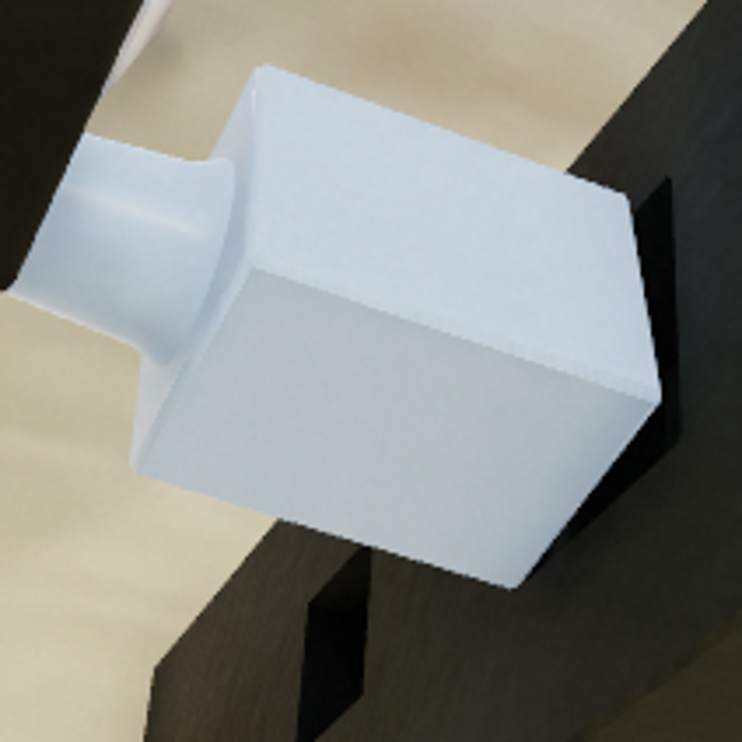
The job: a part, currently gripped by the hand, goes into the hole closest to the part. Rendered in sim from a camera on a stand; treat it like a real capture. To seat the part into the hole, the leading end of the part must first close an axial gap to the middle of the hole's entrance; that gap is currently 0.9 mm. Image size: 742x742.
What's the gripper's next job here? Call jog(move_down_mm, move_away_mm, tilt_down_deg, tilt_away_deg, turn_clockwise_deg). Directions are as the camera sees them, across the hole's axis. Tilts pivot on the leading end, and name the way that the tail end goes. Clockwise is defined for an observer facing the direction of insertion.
jog(-1.4, -1.5, 2, 0, 13)
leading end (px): [574, 391]
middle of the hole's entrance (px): [596, 379]
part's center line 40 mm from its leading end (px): [106, 234]
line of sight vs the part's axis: 67°
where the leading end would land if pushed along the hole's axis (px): [584, 394]
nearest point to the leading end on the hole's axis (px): [586, 376]
